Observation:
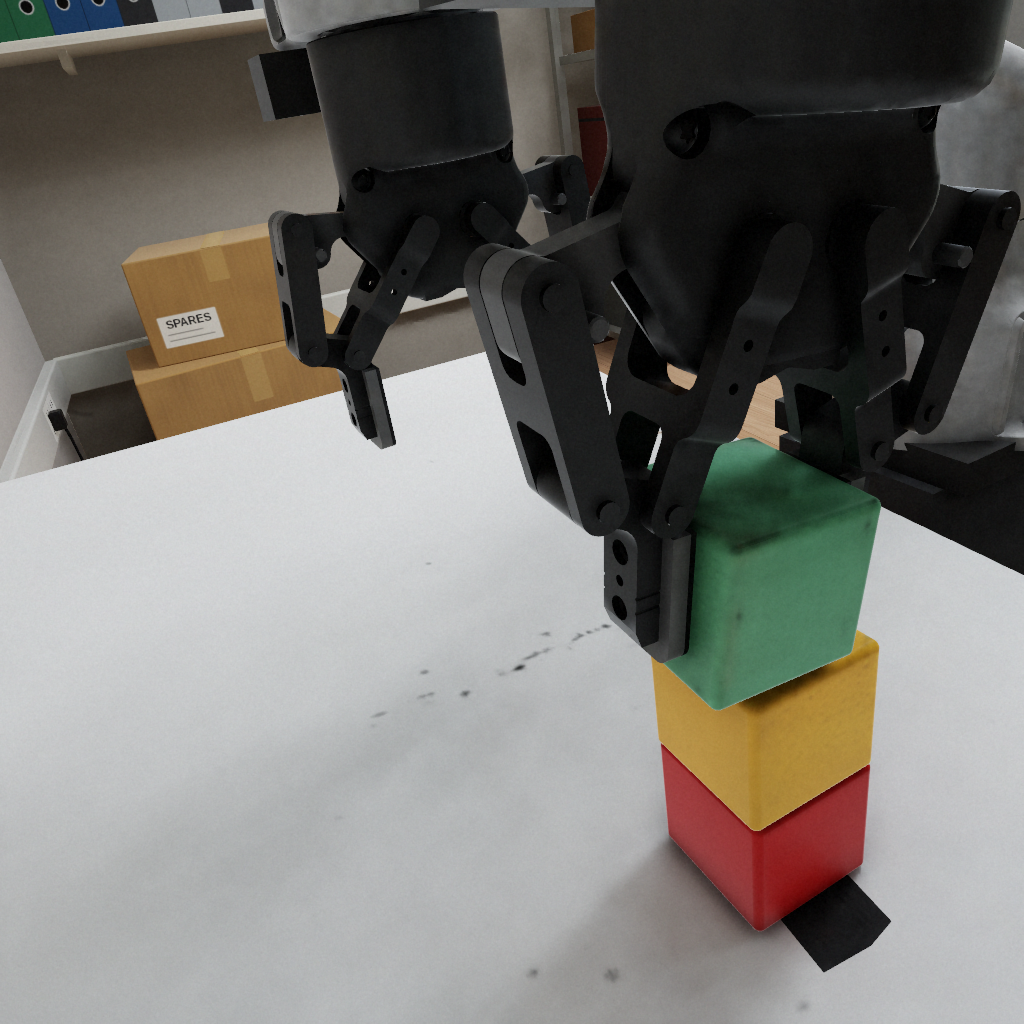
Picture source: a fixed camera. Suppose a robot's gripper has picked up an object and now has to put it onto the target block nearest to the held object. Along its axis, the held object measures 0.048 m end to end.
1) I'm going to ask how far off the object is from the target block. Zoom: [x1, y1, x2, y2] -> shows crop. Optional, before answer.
[470, 450, 960, 940]
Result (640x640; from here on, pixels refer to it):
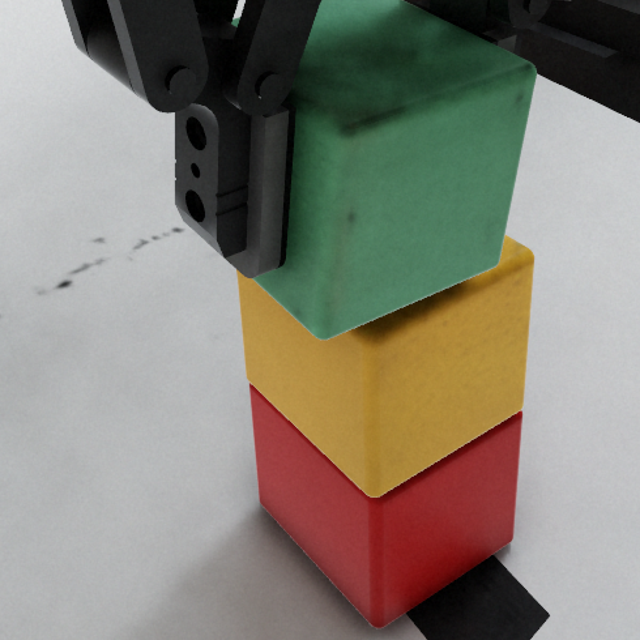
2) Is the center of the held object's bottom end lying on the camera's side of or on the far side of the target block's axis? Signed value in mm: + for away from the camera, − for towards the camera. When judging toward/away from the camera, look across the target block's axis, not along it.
-11.1
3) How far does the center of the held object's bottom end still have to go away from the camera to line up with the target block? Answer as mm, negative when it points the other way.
11.1
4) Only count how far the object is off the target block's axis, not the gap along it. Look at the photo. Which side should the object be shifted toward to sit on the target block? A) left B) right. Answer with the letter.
B
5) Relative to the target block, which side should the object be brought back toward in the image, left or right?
Right
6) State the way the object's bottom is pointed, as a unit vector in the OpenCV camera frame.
[0.04, 0.88, 0.48]
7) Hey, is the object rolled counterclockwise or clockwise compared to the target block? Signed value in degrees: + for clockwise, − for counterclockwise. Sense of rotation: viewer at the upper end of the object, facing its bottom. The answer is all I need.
1
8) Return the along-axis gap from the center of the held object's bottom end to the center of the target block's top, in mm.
7.1
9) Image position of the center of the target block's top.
[377, 239]
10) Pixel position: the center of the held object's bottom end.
[335, 243]
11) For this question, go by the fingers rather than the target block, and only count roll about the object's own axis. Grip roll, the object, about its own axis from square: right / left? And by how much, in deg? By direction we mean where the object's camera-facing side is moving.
1° left
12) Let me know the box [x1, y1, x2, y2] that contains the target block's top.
[230, 159, 538, 340]
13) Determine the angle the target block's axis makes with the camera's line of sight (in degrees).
53
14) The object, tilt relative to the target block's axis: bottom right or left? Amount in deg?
6° left
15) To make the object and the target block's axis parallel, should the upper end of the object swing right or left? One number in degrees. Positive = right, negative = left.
-6
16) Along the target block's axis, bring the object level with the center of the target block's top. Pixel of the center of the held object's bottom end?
[336, 269]
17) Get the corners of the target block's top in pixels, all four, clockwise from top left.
[230, 230], [383, 159], [538, 249], [370, 340]
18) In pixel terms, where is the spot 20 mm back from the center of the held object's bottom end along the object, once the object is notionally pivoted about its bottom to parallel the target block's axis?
[332, 165]
